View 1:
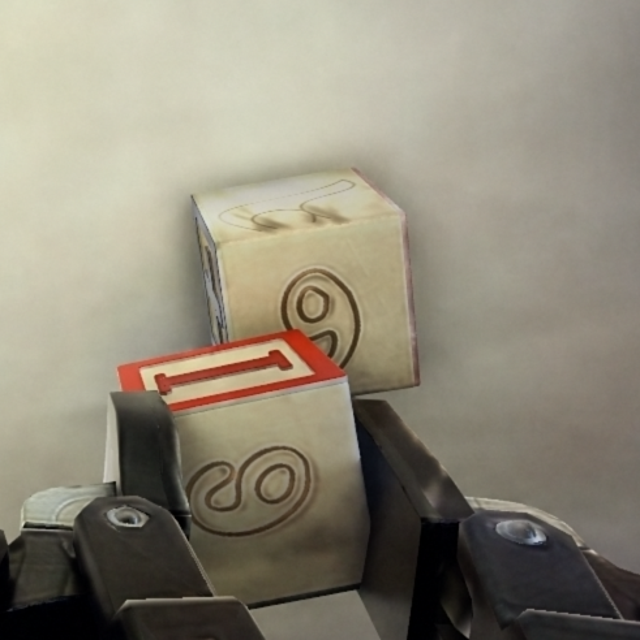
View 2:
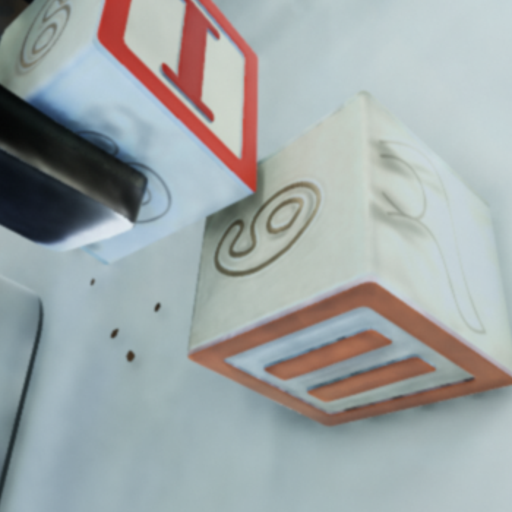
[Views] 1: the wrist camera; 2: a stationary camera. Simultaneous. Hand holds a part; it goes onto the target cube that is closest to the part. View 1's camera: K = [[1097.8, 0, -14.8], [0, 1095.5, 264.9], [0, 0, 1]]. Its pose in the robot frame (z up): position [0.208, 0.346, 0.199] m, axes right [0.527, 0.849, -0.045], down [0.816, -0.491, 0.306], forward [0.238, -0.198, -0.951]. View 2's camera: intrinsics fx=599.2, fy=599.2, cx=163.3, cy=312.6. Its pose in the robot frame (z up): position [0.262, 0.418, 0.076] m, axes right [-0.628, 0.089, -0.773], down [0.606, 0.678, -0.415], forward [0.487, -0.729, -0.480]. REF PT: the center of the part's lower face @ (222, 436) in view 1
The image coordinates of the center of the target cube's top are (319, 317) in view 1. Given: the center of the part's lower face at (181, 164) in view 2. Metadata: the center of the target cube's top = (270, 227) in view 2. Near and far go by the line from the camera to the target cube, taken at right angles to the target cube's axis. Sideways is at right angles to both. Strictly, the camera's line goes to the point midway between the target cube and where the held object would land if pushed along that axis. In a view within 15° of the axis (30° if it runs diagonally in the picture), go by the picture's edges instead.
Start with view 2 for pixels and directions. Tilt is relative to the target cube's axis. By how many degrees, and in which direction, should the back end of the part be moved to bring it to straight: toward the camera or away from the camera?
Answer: 7°, away from the camera
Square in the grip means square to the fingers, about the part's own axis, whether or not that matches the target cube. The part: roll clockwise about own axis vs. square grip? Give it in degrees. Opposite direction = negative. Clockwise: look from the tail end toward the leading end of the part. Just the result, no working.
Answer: -13
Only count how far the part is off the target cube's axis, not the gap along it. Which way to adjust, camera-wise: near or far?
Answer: Near.
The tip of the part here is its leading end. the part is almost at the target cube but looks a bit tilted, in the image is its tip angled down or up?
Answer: its tip is angled down.
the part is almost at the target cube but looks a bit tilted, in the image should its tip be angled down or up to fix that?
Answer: its tip should be angled up.
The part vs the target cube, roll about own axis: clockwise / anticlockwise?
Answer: anticlockwise
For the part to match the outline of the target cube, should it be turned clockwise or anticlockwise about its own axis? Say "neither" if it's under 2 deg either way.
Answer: neither
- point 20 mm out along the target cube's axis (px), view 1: (353, 365)
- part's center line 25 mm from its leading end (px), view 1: (253, 492)
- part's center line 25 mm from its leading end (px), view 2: (63, 60)
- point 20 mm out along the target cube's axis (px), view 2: (154, 146)
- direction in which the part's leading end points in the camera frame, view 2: [0.68, 0.43, 0.59]
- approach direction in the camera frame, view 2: [0.77, 0.41, 0.48]
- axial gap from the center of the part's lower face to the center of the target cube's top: 5.6 mm
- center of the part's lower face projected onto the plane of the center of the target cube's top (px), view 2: (207, 182)
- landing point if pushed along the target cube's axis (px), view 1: (217, 421)
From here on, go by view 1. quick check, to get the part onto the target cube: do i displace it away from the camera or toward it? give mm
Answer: toward the camera, 9.3 mm
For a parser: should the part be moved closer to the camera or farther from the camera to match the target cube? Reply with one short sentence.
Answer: It should be moved closer to the camera.
